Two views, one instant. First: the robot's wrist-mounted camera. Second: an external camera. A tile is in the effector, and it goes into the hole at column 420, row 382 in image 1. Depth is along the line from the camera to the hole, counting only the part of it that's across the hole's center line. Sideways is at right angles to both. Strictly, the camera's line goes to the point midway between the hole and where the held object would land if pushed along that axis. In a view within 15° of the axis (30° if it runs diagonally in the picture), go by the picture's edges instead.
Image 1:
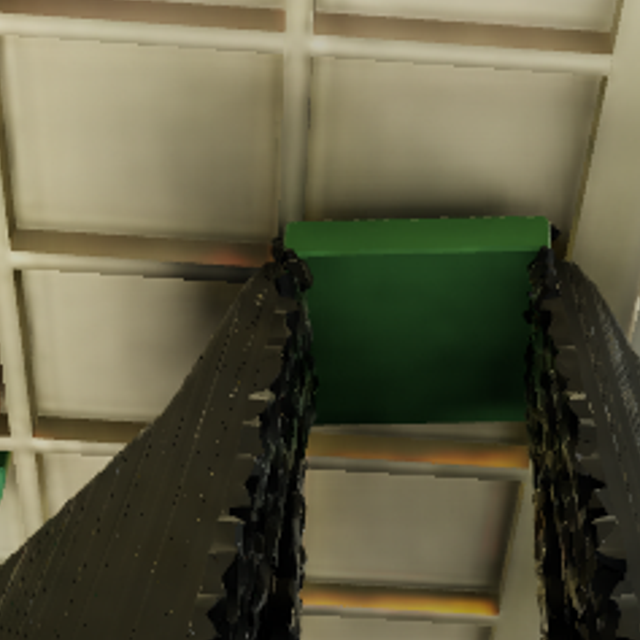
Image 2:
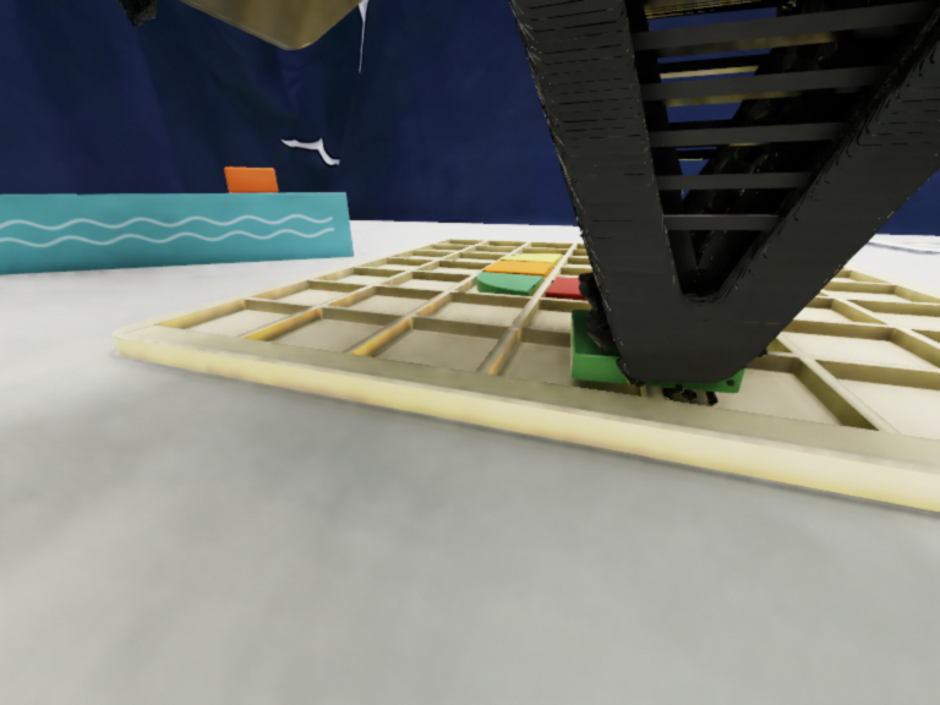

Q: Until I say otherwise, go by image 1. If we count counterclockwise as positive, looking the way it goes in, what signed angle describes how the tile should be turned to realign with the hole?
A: -6.1°
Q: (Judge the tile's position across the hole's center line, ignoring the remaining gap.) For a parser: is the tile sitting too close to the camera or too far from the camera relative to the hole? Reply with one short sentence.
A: It is too close to the camera.
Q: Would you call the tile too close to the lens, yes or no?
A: Yes
